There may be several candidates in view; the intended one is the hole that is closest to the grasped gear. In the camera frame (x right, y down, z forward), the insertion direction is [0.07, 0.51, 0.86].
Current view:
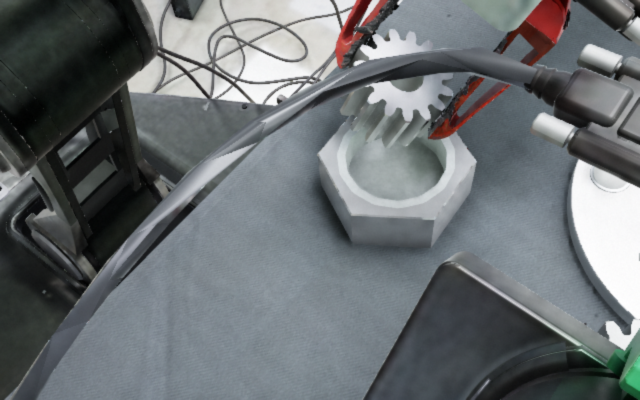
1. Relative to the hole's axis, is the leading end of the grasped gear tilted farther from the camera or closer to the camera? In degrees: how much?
Farther, 9 deg
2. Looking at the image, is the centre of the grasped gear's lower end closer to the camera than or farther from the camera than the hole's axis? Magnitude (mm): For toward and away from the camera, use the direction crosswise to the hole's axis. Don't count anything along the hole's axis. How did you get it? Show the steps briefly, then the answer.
Leading end at (384, 103), hole at (395, 156)
Gap along the axis ≈ 11.2 mm
Pushed straight in, it lands at (384, 119)
Its miss has a component of 37.5 px farther from the camera
Scale that way ≈ 1.87 px/mm
Offset = 37.5 / 1.87 = 20.1 mm
Answer: Farther, 20.1 mm
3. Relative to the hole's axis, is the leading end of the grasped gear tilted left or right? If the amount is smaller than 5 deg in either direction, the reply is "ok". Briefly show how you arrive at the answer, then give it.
Leading end at (384, 103)
20 mm back along its center line: (400, 80)
If it were straight, that would be at (385, 72)
The difference has a component of 15.8 px right
At about 2.48 px/mm, that's 15.8 / 2.48 = 6.4 mm
Its tail end leans asin(6.4 / 20) = 19° that way, so its leading end points left
Answer: Left
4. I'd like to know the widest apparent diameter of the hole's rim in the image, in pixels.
101 px
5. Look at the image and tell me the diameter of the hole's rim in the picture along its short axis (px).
83 px
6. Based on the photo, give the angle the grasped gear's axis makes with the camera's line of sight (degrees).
34 deg
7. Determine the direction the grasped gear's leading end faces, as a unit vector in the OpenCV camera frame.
[-0.24, 0.34, 0.91]
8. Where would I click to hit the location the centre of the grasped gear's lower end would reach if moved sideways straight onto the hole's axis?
(396, 141)
